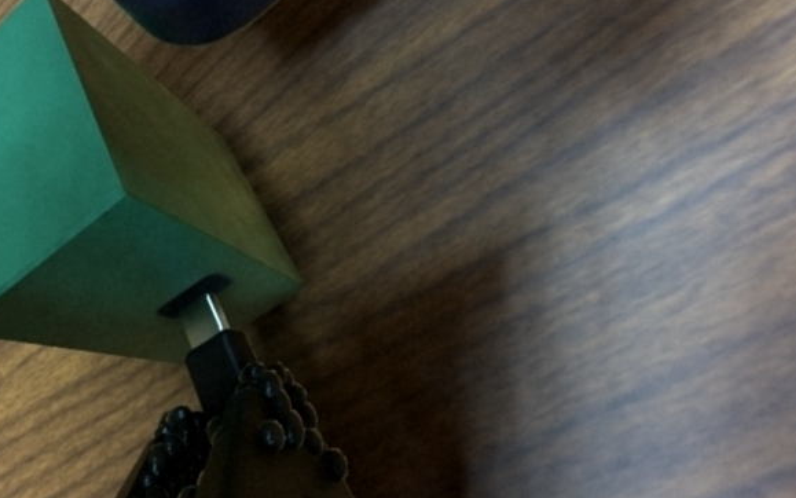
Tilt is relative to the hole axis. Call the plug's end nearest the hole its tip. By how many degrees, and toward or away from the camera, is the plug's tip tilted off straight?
5 degrees, toward the camera.
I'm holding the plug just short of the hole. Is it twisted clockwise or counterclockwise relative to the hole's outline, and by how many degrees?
Counterclockwise, 11 degrees.
